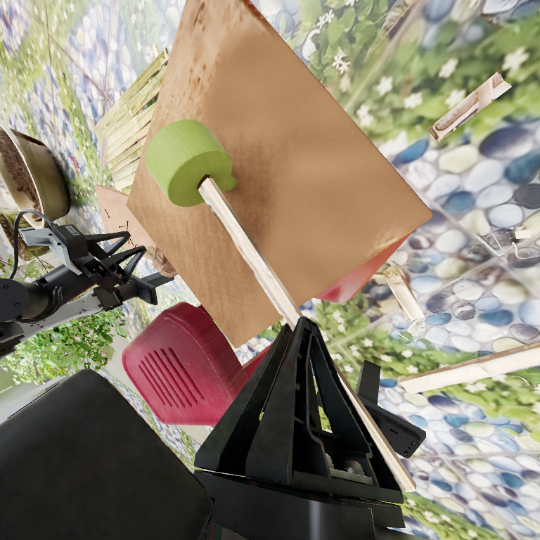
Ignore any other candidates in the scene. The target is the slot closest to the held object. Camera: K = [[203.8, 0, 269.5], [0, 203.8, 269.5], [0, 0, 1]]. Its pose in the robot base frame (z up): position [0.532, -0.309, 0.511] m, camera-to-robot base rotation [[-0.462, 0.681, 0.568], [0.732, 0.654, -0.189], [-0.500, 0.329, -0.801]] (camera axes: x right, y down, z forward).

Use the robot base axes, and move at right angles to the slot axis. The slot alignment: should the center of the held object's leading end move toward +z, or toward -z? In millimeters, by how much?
0.0 mm
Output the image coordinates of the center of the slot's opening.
(202, 182)
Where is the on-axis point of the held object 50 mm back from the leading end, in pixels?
(244, 244)
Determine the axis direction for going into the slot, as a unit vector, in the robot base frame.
[-0.24, -0.97, 0.00]
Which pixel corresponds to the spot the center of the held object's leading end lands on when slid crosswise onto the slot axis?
(204, 184)
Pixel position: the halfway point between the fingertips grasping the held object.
(298, 326)
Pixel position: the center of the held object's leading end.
(204, 184)
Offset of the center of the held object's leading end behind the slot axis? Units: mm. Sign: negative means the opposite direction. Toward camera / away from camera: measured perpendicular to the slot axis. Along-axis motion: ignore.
0.0
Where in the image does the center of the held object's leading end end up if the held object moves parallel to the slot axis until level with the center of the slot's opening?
(202, 181)
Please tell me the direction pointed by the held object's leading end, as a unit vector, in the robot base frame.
[-0.29, -0.96, -0.03]
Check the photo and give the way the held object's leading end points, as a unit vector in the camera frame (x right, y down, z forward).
[-0.55, -0.83, 0.04]
